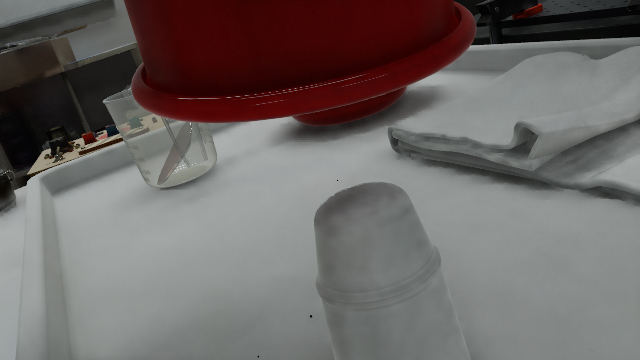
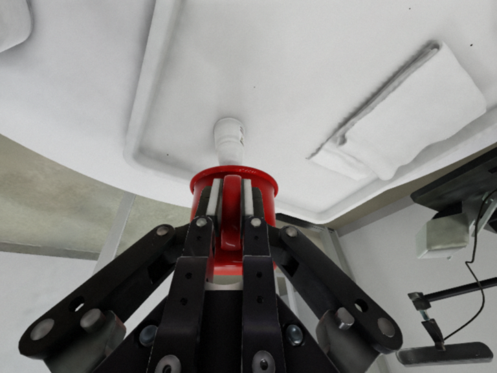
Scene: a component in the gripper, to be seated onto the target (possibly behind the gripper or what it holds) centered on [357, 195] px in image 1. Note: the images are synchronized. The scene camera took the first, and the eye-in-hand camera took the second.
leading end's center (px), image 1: (303, 57)
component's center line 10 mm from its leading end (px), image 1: (296, 21)
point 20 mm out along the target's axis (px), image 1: (338, 129)
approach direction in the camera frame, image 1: [0.27, 0.91, 0.32]
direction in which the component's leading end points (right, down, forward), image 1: [0.17, 0.87, 0.46]
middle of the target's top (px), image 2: (230, 166)
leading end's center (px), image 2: (234, 188)
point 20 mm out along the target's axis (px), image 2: (231, 178)
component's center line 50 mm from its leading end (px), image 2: (232, 235)
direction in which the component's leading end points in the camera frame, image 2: [0.00, -0.87, 0.49]
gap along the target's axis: 40.5 mm
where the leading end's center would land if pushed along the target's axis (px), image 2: (233, 161)
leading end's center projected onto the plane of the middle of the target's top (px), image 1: (342, 191)
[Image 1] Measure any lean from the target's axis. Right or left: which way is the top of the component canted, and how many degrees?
Right, 5.4 degrees
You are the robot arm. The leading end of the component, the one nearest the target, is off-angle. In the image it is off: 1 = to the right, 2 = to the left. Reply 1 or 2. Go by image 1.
2
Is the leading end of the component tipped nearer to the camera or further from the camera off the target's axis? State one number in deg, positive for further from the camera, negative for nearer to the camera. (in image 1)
8.9
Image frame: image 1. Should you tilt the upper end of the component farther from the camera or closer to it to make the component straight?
farther
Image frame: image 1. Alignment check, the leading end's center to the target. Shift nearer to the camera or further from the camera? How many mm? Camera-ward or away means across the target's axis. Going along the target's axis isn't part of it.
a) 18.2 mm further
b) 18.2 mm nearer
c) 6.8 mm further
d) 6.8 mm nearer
d
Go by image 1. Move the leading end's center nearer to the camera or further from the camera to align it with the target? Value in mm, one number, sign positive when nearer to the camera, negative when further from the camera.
6.8
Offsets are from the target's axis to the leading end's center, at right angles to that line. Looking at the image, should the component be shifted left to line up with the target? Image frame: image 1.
No
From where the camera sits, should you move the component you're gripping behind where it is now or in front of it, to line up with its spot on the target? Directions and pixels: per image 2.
Behind
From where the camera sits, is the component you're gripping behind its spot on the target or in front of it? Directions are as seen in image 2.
In front
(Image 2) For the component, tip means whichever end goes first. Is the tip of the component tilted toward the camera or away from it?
toward
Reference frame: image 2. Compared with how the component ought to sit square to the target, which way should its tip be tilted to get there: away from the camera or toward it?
Away from the camera
